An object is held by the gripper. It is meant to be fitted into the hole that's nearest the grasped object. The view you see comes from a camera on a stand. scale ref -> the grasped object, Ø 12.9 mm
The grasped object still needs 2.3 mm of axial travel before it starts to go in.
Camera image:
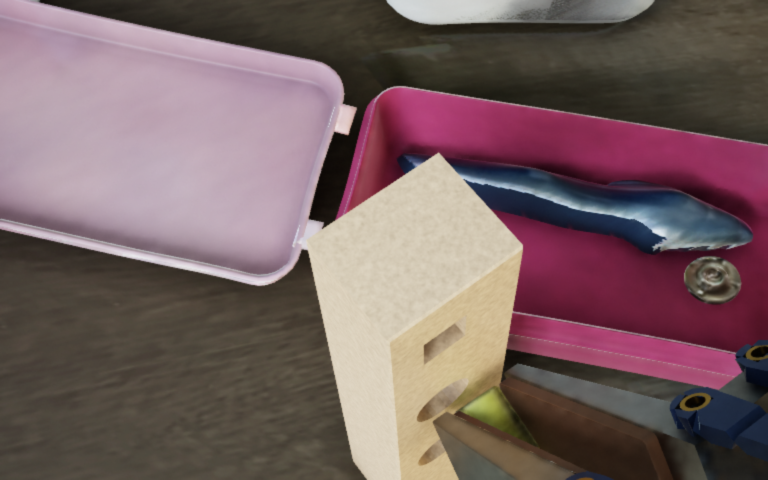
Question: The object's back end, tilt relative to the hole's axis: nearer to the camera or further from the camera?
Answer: Further
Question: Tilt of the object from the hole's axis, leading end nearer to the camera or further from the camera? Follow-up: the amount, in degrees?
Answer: Nearer, 15 deg
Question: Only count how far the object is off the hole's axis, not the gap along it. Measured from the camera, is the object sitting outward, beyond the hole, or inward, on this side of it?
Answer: Outward
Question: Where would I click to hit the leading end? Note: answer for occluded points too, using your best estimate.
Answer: (474,398)
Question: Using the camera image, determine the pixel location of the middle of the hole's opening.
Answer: (442,400)
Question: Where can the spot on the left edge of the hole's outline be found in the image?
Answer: (417,421)
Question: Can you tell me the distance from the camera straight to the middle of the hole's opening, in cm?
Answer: 26.0 cm
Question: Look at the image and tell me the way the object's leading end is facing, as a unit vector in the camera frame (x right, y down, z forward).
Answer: [-0.55, -0.82, 0.15]
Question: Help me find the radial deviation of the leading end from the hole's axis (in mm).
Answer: 11 mm
